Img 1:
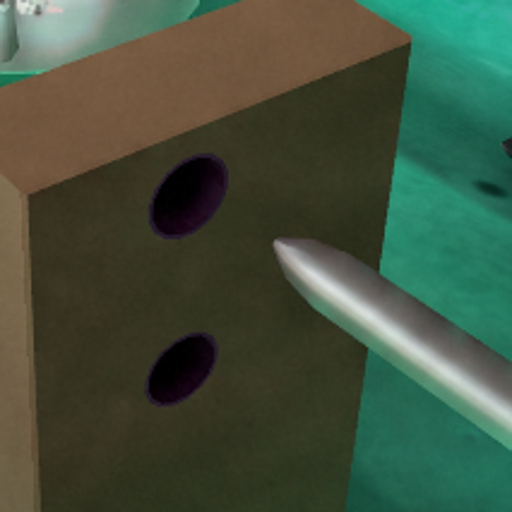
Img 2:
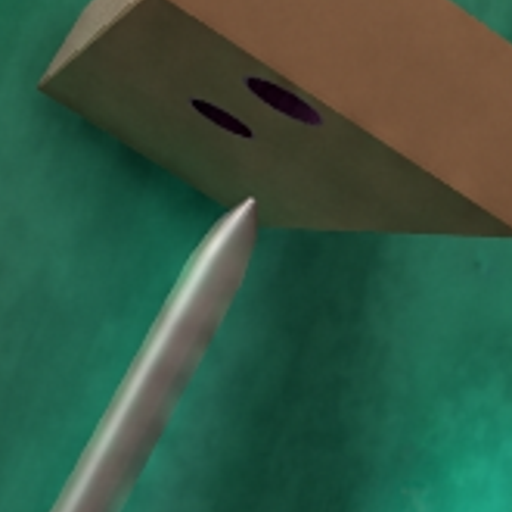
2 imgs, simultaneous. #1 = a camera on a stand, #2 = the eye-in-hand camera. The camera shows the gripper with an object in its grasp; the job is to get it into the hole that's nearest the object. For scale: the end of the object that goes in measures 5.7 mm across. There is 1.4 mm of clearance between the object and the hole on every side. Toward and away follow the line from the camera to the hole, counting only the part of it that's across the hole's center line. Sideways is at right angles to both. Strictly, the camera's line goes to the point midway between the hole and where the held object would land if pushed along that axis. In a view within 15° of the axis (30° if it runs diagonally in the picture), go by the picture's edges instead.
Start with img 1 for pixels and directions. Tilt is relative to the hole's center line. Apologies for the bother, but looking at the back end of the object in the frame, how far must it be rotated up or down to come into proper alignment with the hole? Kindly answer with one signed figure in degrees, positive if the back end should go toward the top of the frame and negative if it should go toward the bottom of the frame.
-3.0°
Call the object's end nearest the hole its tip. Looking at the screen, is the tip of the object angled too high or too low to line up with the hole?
Too low
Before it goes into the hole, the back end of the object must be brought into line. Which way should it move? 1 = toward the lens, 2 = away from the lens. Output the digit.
2
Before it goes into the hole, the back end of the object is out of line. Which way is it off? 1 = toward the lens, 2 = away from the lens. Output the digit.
1
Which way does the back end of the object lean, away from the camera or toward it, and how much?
Toward the camera, 4.6 degrees.
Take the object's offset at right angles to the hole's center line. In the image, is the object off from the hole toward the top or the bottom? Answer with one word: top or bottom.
top
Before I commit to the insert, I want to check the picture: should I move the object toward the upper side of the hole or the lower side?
Move it toward the lower side in the picture.
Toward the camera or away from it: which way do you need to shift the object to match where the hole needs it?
Toward
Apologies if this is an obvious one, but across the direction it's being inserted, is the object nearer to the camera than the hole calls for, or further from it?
further
